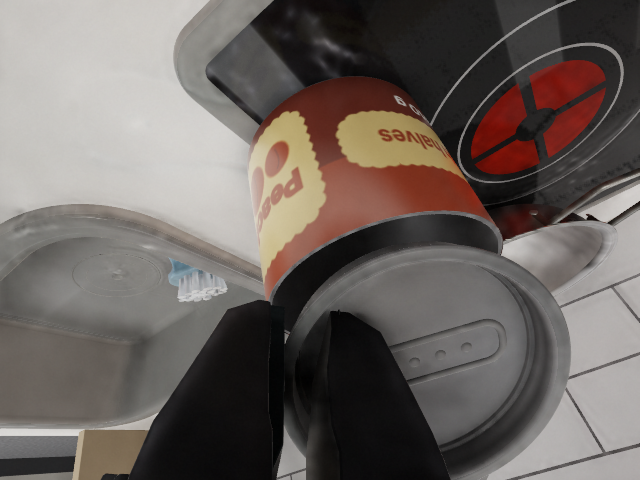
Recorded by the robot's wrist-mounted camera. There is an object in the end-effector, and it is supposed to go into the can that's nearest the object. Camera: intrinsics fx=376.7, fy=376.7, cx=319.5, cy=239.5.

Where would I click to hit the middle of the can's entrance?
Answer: [385, 290]
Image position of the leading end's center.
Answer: [412, 358]
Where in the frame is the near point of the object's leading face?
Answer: [366, 252]
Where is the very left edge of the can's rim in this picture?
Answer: [280, 326]
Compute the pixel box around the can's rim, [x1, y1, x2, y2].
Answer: [271, 214, 497, 339]
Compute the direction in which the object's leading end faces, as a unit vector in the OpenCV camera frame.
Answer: [-0.06, -0.31, 0.95]
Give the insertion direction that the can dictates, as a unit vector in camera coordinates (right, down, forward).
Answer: [-0.22, -0.79, 0.58]
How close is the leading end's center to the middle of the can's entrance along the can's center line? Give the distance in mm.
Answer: 19.4 mm
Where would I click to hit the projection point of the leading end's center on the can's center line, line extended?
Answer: [410, 358]
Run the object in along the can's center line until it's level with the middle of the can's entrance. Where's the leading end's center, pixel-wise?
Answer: [387, 290]
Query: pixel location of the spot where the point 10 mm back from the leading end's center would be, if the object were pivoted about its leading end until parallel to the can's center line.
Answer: [428, 400]
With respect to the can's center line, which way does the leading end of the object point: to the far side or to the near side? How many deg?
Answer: 36.2° to the far side
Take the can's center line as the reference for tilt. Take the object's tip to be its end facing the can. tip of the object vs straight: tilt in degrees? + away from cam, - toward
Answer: +36.2°
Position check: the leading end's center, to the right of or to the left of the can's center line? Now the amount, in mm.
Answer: 0.4 mm right
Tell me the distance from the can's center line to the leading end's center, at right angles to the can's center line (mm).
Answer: 0.8
